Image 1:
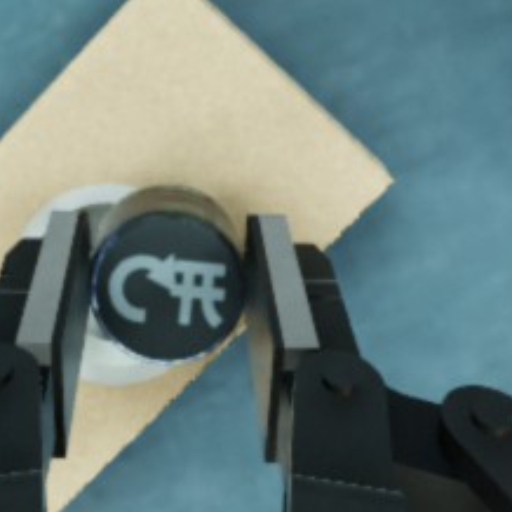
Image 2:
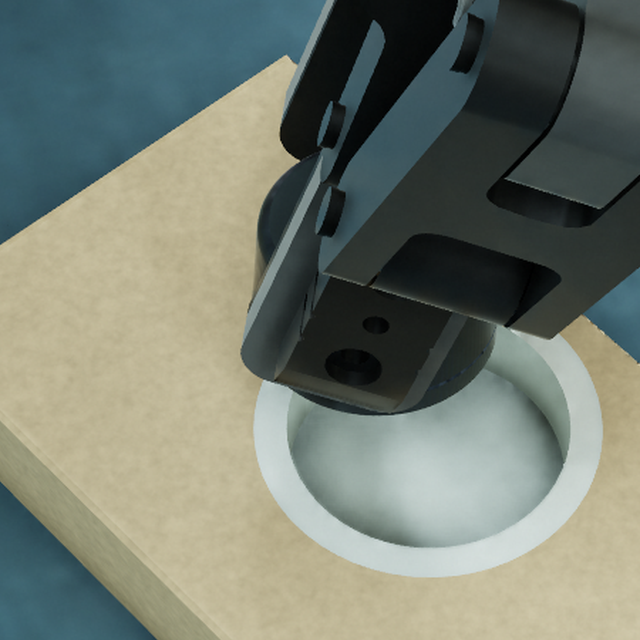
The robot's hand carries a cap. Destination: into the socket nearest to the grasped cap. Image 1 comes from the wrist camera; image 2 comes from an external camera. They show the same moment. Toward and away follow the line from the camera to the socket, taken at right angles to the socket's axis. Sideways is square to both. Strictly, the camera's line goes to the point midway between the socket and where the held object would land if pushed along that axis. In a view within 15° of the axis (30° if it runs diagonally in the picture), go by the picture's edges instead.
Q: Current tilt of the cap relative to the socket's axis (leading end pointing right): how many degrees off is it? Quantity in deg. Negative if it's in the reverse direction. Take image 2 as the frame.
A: -0.5

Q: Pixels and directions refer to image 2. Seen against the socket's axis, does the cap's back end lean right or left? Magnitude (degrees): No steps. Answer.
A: right, 0.5°

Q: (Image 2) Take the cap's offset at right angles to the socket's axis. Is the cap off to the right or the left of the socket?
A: It's off to the left.

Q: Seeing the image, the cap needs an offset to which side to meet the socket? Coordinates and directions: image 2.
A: The right

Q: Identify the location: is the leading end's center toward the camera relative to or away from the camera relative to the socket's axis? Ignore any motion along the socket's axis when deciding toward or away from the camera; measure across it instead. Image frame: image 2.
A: away

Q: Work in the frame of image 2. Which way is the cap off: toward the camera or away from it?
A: Away from the camera, 13 mm.

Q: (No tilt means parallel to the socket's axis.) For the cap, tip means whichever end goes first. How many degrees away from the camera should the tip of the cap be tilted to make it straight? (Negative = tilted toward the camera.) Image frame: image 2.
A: 6.2°

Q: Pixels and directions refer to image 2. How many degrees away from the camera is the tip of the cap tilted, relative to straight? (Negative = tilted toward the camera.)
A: -6.2°
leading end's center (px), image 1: (168, 255)
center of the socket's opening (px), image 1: (110, 285)
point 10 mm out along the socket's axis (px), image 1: (100, 303)
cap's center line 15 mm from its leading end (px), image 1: (167, 282)
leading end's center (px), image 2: (375, 323)
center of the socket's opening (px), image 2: (429, 424)
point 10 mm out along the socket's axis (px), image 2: (431, 380)
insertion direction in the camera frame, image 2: [-0.11, 0.57, 0.82]
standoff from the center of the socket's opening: 0.003 m
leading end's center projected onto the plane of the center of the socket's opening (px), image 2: (375, 336)
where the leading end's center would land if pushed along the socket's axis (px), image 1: (169, 251)

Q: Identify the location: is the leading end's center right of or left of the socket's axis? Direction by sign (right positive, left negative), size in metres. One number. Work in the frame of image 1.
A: 0.008

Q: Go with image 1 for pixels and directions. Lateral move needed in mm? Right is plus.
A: -8 mm
